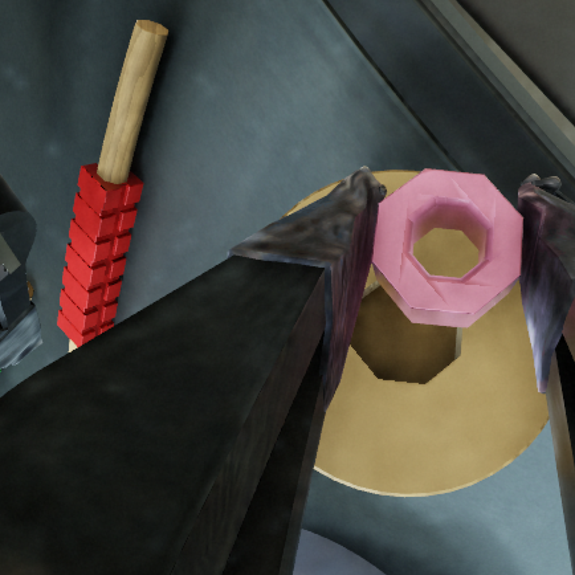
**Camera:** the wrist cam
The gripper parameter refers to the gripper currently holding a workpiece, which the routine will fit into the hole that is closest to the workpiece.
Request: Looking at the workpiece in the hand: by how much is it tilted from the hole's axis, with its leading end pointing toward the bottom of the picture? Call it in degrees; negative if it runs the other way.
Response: -1

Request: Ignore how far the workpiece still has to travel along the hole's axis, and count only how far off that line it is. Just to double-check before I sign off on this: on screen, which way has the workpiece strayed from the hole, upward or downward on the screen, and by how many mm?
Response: Upward, 6.7 mm

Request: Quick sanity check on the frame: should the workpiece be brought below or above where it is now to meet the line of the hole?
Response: Below

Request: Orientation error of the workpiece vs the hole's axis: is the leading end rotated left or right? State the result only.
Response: right

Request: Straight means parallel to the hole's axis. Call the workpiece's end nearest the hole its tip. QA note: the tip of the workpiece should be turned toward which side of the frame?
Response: Left

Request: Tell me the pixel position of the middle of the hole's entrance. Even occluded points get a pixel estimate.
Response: [406, 326]

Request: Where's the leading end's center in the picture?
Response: [445, 261]

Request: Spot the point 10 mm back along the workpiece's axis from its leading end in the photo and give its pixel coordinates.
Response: [447, 244]

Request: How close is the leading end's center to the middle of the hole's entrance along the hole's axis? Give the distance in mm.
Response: Unclear from nearly end-on: probably 18 to 31 mm. A look from the side would help.

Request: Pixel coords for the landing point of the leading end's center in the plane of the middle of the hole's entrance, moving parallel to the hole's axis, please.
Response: [427, 293]
